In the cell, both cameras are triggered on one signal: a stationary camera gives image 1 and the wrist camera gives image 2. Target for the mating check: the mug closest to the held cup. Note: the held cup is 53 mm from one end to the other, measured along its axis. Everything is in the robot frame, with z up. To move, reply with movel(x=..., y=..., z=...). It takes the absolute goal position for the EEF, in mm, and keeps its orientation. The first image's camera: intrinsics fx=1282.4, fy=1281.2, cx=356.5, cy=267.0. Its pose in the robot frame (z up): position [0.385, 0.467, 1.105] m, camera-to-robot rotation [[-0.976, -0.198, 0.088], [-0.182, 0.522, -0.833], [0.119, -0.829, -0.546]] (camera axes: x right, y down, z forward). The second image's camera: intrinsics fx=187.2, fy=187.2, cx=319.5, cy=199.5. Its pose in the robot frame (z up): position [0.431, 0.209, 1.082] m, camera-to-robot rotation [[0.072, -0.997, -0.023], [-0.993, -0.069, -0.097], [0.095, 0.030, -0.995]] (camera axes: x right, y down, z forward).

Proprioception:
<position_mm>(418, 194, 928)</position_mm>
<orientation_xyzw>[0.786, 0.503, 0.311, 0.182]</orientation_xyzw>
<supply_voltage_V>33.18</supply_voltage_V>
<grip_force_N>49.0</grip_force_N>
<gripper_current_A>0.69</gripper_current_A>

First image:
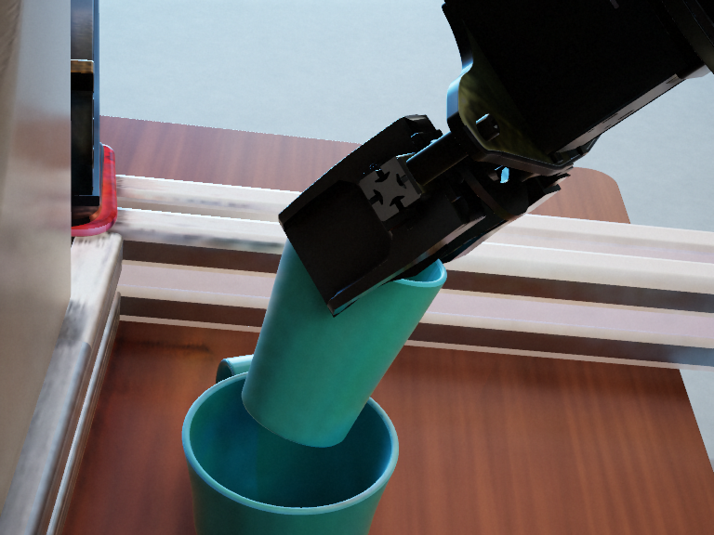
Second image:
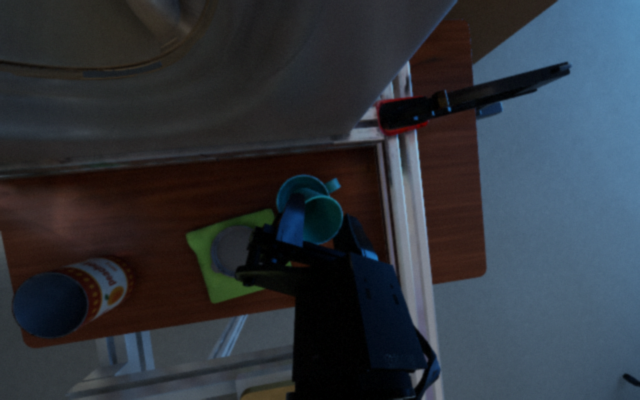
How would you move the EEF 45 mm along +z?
movel(x=418, y=194, z=973)
